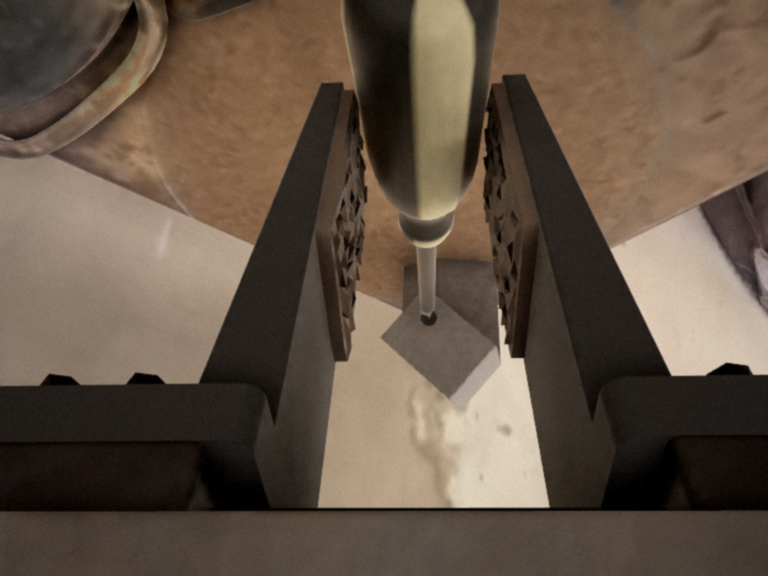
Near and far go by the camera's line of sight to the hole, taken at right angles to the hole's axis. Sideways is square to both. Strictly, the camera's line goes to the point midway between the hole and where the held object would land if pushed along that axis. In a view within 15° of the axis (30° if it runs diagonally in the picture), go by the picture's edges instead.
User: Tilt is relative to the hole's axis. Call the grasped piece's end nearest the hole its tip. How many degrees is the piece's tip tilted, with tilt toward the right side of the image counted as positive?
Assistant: -7°
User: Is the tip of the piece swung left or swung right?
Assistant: It's swung left.
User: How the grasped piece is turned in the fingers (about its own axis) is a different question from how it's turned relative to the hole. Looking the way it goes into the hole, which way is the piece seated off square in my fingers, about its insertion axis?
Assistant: Clockwise
